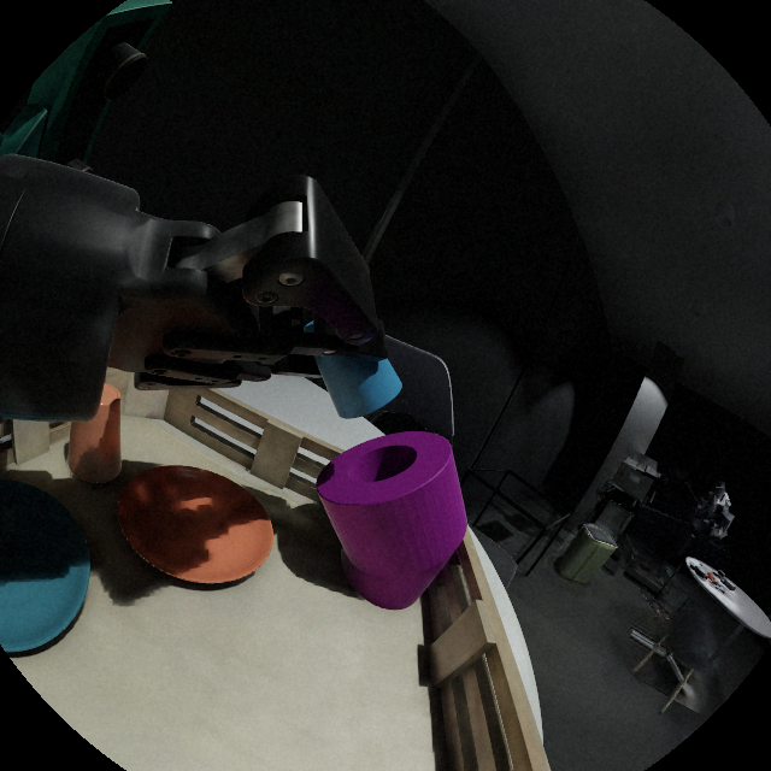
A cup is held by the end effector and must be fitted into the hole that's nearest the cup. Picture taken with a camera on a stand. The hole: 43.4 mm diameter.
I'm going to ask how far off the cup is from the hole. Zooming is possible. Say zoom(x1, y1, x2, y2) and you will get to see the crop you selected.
zoom(290, 330, 490, 530)
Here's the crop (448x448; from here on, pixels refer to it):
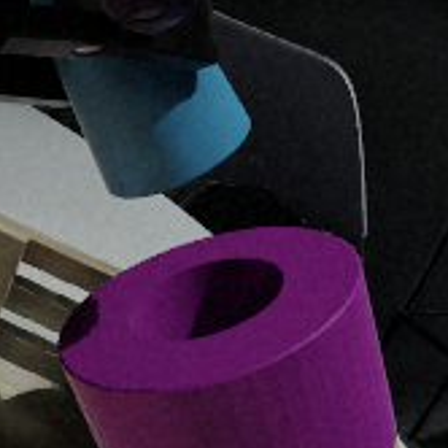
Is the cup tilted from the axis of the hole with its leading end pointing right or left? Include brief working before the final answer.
Leading end at [178, 153]
20 mm back along its center line: [144, 86]
If it were straight, that would be at [155, 80]
The difference has a component of 12.7 px left
At about 3.99 px/mm, that's 12.7 / 3.99 = 3.2 mm
Its tail end leans asin(3.2 / 20) = 9° that way, so its leading end points right
Final answer: right
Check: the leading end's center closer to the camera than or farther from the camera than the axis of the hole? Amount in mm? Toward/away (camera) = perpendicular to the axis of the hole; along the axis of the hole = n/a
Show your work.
Leading end at [178, 153], hole at [205, 296]
Gap along the axis ≈ 39.1 mm
Pushed straight in, it lands at [219, 285]
Its miss has a component of 6.3 px farther from the camera
Scale that way ≈ 1.58 px/mm
Offset = 6.3 / 1.58 = 4.0 mm
Final answer: farther, 4.0 mm
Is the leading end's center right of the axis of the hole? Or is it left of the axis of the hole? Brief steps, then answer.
Leading end at [178, 153], hole at [205, 296]
Gap along the axis ≈ 39.1 mm
Pushed straight in, it lands at [219, 285]
Its miss has a component of 16.8 px right
Scale that way ≈ 3.68 px/mm
Offset = 16.8 / 3.68 = 4.6 mm
Final answer: right
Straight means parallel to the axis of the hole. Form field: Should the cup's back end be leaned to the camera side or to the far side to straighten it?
The back end should be leaned 6° to the far side.
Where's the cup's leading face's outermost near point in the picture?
[189, 182]
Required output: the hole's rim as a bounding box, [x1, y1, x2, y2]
[128, 257, 283, 341]
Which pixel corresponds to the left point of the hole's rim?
[128, 319]
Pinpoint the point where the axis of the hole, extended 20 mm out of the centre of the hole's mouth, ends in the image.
[183, 230]
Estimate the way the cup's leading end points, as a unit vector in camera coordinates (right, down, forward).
[0.41, 0.85, 0.34]
